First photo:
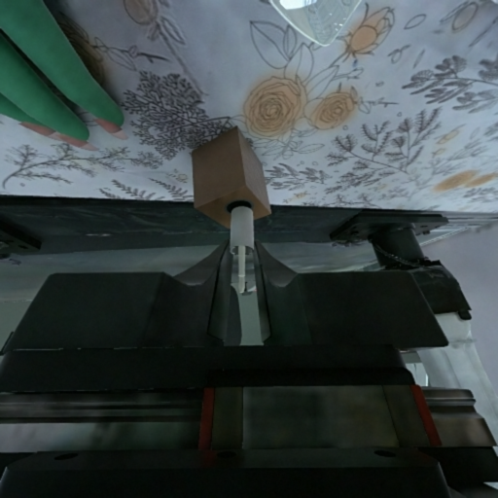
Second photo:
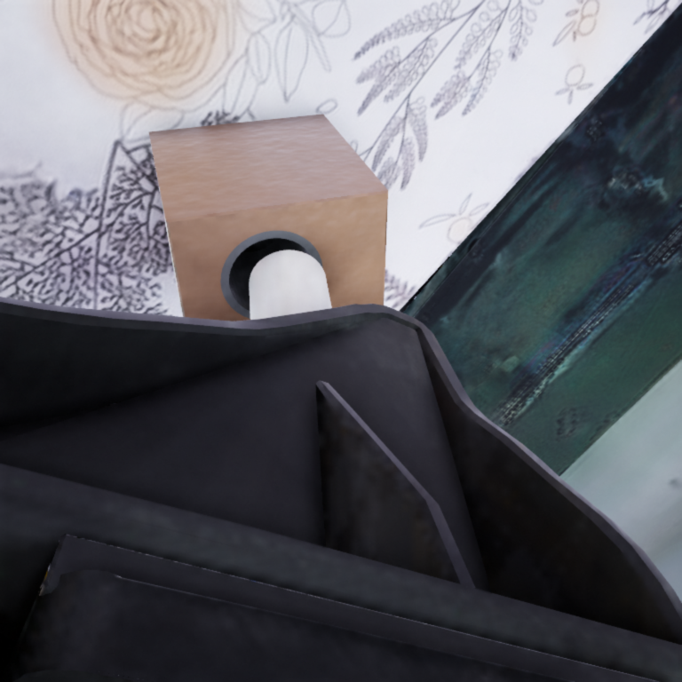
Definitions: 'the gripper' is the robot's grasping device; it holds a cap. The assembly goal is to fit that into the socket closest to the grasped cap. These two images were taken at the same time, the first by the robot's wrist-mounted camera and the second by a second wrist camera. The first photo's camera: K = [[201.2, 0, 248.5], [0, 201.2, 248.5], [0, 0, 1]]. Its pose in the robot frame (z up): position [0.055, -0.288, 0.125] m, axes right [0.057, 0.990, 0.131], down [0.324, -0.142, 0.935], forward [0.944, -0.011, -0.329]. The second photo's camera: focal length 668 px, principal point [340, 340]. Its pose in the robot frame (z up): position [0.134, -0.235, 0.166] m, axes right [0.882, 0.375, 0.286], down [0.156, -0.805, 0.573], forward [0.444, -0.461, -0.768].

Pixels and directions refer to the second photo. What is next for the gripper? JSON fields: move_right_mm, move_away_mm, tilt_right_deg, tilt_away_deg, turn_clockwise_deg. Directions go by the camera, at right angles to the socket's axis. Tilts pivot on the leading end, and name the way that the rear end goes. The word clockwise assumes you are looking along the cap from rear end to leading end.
{"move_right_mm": -2.5, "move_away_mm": 0.0, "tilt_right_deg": 10, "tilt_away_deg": 0, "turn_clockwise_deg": 0}
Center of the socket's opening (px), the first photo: [239, 207]
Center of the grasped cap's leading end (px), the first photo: [242, 212]
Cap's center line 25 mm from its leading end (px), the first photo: [241, 243]
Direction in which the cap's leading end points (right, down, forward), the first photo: [-0.01, -0.90, 0.44]
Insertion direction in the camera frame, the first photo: [-0.13, -0.94, 0.33]
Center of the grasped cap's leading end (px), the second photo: [287, 280]
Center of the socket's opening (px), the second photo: [272, 277]
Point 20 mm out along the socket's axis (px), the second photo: [295, 332]
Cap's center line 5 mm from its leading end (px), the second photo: [289, 295]
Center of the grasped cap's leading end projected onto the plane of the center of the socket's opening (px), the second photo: [284, 273]
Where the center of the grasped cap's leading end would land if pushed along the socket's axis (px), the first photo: [241, 208]
